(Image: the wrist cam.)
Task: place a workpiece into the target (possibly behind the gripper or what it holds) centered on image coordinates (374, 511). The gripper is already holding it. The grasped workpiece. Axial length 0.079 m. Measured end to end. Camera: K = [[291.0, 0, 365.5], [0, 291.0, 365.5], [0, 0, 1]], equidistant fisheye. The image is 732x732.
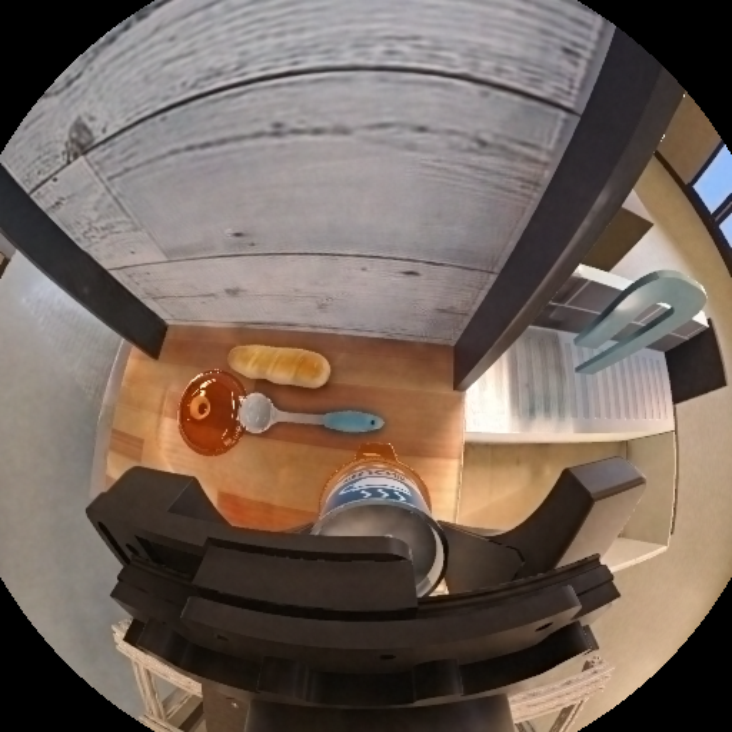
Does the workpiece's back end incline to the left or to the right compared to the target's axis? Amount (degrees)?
0 degrees
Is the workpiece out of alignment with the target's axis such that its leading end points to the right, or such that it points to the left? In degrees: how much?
0 degrees
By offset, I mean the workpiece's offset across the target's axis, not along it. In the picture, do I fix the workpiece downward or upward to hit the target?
Fix it downward in the picture.
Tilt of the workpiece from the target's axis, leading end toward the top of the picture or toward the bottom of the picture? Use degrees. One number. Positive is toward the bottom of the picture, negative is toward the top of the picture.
-12
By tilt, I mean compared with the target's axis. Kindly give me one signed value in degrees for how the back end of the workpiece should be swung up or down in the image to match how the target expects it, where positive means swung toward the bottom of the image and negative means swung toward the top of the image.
-12°
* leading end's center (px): (375, 505)
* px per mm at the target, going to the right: 1.4
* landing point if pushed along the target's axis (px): (375, 503)
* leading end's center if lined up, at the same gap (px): (374, 513)
